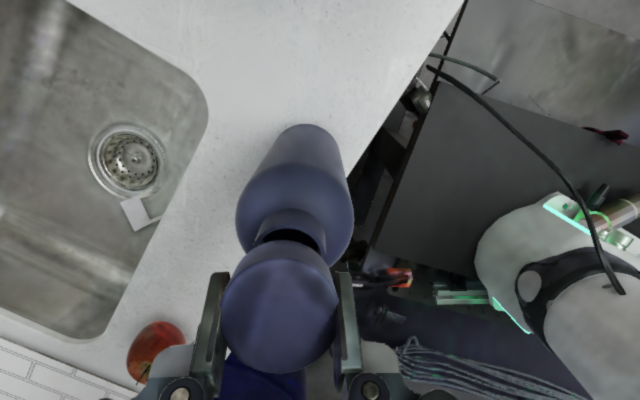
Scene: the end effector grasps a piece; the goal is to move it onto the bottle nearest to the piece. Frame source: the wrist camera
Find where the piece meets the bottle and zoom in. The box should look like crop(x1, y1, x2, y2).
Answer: crop(160, 170, 370, 380)
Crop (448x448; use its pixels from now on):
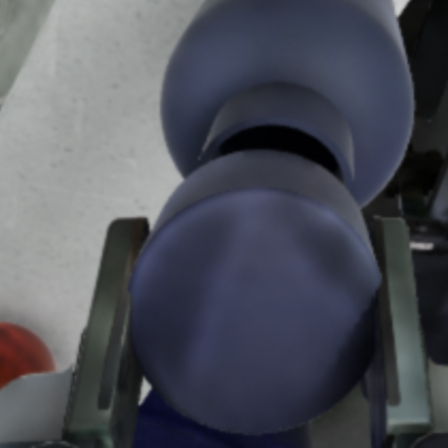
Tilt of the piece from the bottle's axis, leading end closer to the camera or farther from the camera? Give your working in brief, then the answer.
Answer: If it were straight, the piece would be seen about 34° from end-on
It's seen about 21° from end-on
Its rear end leans 34 - 21 = 13° closer to the camera, so its leading end points farther from the camera
=> Farther
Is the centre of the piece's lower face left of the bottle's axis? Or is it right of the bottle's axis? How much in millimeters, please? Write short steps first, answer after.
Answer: Leading end at [261, 252], bottle at [273, 189]
Gap along the axis ≈ 24.9 mm
Pushed straight on, it lands at [272, 190]
Its miss has a component of 1.2 px left
Scale that way ≈ 4.4 px/mm
Offset = 1.2 / 4.4 = 0.3 mm
=> Left, 0.3 mm
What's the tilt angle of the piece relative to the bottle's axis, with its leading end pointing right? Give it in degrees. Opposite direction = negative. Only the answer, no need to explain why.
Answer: -2
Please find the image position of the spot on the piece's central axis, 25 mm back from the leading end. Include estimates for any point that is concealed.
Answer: [256, 309]
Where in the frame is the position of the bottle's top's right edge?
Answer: [353, 202]
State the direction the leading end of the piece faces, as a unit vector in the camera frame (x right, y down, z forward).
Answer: [-0.07, -0.13, 0.99]
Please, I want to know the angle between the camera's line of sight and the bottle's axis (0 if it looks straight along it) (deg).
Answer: 30°
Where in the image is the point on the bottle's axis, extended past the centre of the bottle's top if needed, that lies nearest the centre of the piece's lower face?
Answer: [263, 251]
